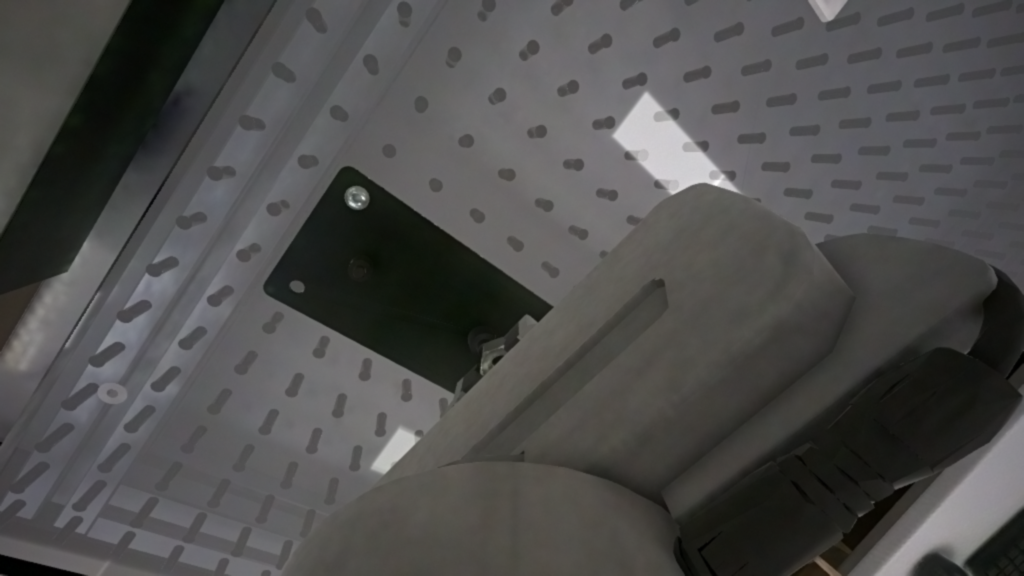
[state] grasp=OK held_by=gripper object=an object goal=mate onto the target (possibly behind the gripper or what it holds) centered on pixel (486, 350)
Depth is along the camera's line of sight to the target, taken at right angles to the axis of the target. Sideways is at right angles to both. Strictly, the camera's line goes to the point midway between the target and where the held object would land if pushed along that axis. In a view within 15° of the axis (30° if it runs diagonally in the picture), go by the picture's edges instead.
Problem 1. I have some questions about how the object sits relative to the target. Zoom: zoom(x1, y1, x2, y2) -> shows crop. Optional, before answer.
zoom(440, 310, 540, 410)
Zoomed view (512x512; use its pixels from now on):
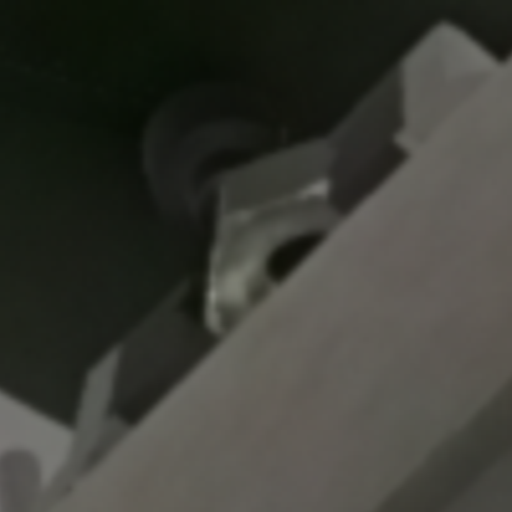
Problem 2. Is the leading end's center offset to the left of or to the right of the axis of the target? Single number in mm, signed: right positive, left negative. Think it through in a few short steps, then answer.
Leading end at (317, 236), target at (238, 209)
Gap along the axis ≈ 9.8 mm
Pushed straight on, it lands at (296, 190)
Its miss has a component of 61.2 px right
Scale that way ≈ 10.42 px/mm
Offset = 61.2 / 10.42 = 5.9 mm
So: +5.9
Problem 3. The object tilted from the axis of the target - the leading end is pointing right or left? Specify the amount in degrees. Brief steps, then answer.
Leading end at (317, 236)
10 mm back along its center line: (318, 289)
If it were straight, that would be at (341, 287)
The difference has a component of 22.4 px left
At about 11.42 px/mm, that's 22.4 / 11.42 = 2.0 mm
Its rear end leans asin(2.0 / 10) = 12° that way, so its leading end points right
So: 12 deg right
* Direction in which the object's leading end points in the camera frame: [-0.03, -0.31, 0.95]
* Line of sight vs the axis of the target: 28 deg
